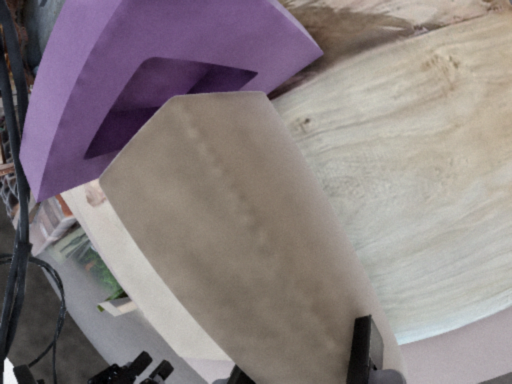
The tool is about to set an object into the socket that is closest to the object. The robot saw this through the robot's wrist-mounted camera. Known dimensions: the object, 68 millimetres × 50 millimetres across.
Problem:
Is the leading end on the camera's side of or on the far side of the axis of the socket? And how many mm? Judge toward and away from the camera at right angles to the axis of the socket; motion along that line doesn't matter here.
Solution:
Far side, 3 mm

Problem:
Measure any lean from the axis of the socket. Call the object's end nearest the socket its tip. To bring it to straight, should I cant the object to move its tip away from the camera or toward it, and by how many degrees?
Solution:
Tip away from the camera, 4°

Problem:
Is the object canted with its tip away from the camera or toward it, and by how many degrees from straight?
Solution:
Tip toward the camera, 4°

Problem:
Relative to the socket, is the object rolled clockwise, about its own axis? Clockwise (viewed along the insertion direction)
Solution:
Yes

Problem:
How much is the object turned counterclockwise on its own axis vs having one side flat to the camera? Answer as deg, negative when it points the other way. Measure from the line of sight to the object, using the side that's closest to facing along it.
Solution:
35
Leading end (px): (186, 125)
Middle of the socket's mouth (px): (177, 107)
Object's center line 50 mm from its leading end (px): (252, 229)
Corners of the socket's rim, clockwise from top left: (146, 56), (260, 72), (191, 131), (80, 161)
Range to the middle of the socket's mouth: 10.5 cm
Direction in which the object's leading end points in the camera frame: [-0.53, -0.84, -0.14]
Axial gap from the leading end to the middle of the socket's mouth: 8 mm
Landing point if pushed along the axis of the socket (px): (177, 110)
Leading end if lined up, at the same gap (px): (186, 122)
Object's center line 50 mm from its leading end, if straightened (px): (253, 231)
